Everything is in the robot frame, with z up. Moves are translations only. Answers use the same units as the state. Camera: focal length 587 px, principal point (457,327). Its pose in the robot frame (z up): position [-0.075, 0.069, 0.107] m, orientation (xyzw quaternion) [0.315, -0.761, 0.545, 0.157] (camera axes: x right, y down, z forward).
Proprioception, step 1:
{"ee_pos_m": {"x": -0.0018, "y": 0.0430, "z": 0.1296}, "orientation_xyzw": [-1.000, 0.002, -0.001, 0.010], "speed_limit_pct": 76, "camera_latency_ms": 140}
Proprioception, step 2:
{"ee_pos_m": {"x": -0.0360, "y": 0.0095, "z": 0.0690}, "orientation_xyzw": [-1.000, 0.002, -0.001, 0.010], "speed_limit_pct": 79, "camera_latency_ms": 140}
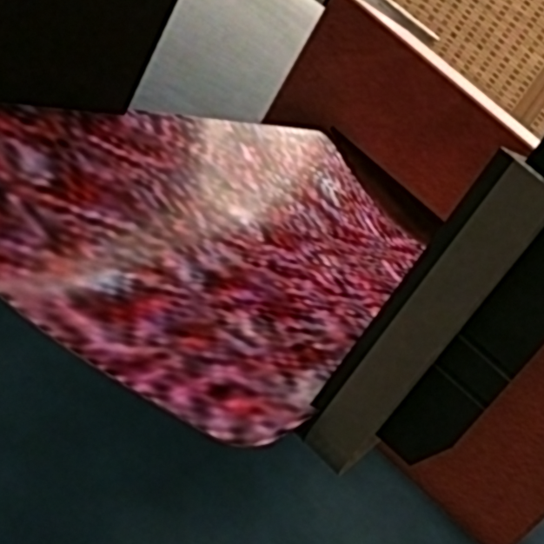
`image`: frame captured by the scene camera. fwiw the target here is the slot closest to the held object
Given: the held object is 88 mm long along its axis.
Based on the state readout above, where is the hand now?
{"x": -0.0360, "y": 0.0095, "z": 0.0690}
